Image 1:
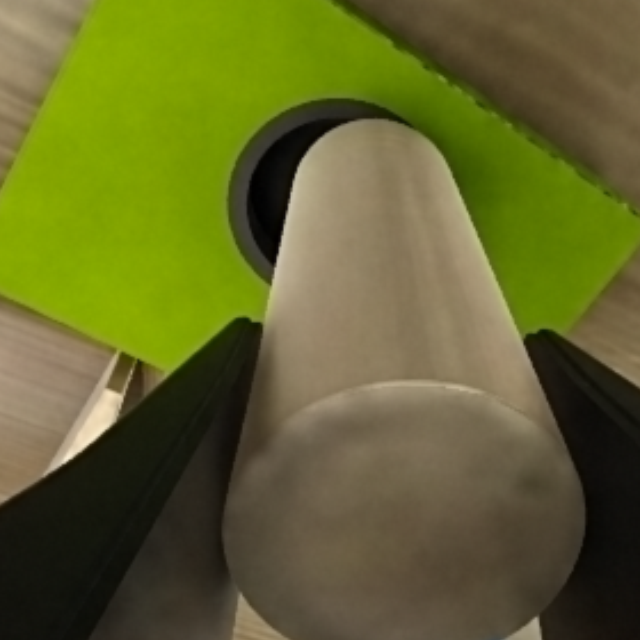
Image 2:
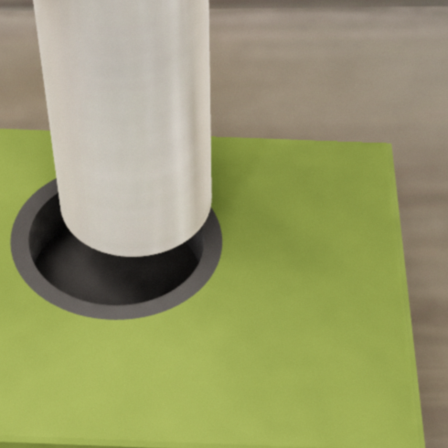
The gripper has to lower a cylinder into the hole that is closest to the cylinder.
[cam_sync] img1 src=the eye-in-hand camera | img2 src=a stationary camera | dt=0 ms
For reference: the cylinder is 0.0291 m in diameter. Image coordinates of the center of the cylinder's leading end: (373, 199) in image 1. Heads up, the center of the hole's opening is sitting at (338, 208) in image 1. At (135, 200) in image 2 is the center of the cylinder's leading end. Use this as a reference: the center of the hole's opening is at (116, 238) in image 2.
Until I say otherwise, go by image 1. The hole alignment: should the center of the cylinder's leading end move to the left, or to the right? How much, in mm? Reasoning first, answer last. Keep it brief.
Leading end at (373, 199), hole at (338, 208)
Gap along the axis ≈ 4.4 mm
Pushed straight in, it lands at (371, 191)
Its miss has a component of 35.7 px to the right
Scale that way ≈ 5.4 px/mm
Offset = 35.7 / 5.4 = 6.6 mm
So: left, 6.6 mm
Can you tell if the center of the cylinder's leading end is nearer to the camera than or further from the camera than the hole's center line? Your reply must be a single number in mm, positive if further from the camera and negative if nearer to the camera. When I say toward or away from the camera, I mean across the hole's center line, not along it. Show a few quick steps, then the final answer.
Image 1: leading end at (373, 199), hole at (338, 208)
Image 2: leading end at (135, 200), hole at (116, 238)
Let g be the gap along the axis, d the offset away from image 1's camera, and s the offset to the right in image 1
s ≈ 6.6 mm
In image 1 it looks -0.8 mm out along the axis: 0.33 g + 0.94 d - 0.06 s = -0.8
In image 2 it looks 7.3 mm out along the axis: 0.68 g - 0.56 d + 0.48 s = 7.3
Solving: g = 4.4 mm, d = -2.0 mm
So: -2.0
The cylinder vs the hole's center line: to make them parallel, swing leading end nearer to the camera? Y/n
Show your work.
Leading end at (373, 199)
50 mm back along its center line: (385, 323)
If it were straight, that would be at (408, 329)
The difference has a component of 9.6 px nearer to the camera
At about 7.1 px/mm, that's 9.6 / 7.1 = 1.4 mm
Its back end leans asin(1.4 / 50) = 2° that way, so its leading end points further from the camera
So: yes
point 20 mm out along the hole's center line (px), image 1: (344, 249)
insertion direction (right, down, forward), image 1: [-0.12, -0.45, 0.89]
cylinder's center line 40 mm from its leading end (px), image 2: (124, 39)
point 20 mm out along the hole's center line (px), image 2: (116, 163)
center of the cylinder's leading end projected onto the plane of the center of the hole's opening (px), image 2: (135, 216)
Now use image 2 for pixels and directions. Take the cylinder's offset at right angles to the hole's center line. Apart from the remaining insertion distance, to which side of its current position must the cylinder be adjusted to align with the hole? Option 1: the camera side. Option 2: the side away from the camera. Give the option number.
1
